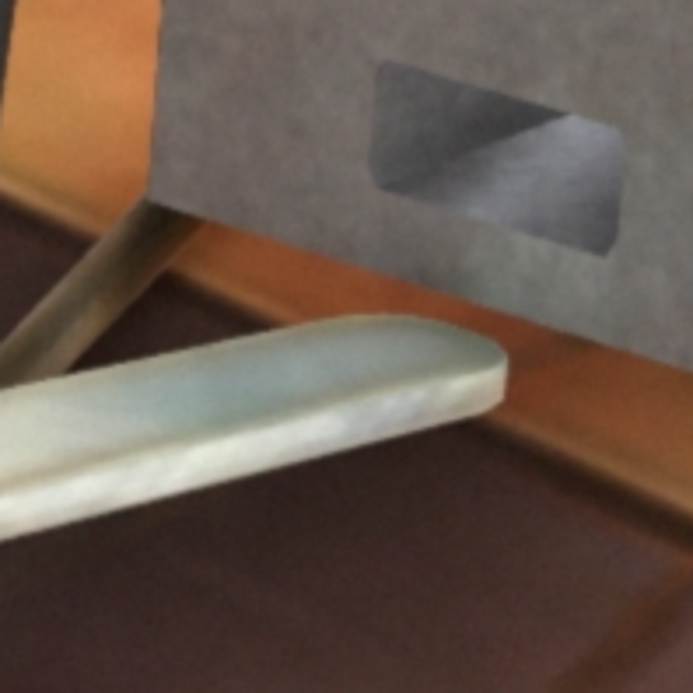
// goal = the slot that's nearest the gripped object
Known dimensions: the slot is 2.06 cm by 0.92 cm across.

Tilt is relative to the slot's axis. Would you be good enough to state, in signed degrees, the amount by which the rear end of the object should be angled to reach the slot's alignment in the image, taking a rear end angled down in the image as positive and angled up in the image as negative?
+6°
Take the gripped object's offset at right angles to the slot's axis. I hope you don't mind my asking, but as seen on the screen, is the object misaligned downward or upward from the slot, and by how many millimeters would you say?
Downward, 11.4 mm
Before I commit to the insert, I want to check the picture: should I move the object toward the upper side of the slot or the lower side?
Move it toward the upper side in the picture.
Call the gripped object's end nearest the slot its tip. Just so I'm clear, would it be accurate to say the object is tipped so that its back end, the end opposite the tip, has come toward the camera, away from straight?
No
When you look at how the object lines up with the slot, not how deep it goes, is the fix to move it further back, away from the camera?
No
